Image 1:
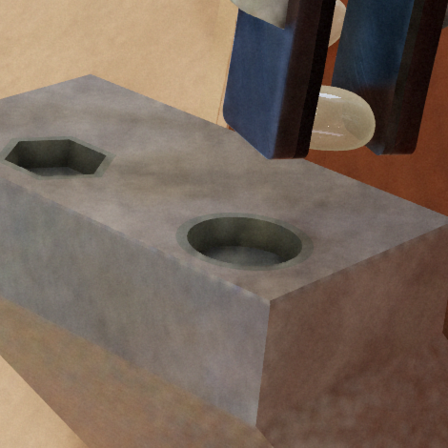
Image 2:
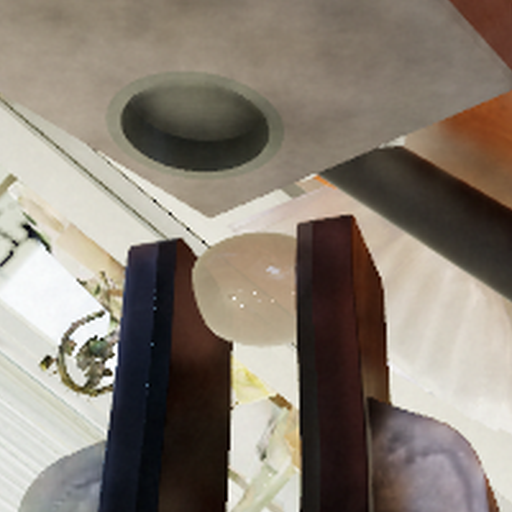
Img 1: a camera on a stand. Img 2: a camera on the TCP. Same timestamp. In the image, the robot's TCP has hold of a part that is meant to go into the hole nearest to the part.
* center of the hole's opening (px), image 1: (244, 240)
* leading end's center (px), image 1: (319, 142)
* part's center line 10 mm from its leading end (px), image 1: (325, 88)
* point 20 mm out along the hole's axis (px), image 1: (256, 140)
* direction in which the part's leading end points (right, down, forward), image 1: [-0.09, 0.96, 0.26]
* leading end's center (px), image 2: (264, 264)
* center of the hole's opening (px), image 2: (195, 129)
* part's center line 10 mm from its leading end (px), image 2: (261, 327)
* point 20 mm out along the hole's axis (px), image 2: (180, 249)
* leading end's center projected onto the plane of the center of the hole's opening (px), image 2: (273, 140)
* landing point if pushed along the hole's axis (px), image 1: (306, 246)
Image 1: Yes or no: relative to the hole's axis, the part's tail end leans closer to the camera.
no
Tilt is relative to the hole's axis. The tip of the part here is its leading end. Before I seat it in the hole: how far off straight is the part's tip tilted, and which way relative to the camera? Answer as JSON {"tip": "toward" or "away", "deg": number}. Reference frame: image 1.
{"tip": "toward", "deg": 7.1}
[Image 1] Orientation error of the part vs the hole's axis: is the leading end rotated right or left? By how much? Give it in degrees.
0.5° right
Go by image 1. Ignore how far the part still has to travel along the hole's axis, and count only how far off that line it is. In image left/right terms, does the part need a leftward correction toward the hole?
Yes
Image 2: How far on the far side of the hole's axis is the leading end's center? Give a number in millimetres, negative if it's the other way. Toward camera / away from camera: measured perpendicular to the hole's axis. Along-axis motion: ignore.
0.5
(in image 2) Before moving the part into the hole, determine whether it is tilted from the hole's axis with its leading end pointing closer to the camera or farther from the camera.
farther
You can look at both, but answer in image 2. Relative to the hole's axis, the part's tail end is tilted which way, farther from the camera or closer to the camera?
closer
